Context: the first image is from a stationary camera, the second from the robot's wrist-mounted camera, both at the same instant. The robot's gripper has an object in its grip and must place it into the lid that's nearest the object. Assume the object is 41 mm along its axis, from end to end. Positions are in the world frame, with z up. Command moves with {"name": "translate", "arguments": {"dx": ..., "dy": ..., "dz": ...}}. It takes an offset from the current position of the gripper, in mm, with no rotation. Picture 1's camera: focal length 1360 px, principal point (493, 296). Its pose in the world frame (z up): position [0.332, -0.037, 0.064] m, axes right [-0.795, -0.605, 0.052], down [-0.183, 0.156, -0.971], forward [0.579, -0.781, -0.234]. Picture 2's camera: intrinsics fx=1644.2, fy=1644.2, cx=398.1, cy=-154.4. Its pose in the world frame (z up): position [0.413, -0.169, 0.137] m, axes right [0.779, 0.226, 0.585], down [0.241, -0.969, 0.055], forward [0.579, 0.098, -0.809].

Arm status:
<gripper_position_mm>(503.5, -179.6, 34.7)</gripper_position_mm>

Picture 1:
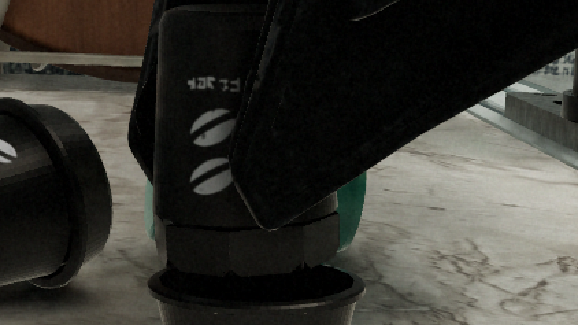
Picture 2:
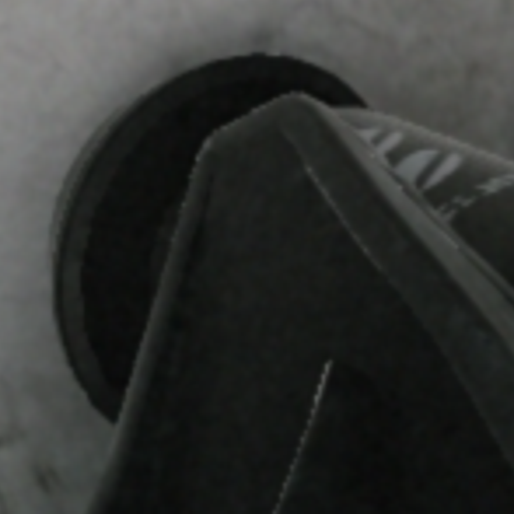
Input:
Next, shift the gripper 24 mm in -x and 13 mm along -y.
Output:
{"name": "translate", "arguments": {"dx": -24.0, "dy": -13.0, "dz": 0.0}}
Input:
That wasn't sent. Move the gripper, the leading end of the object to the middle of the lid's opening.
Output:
{"name": "translate", "arguments": {"dx": -2.8, "dy": 0.2, "dz": -3.9}}
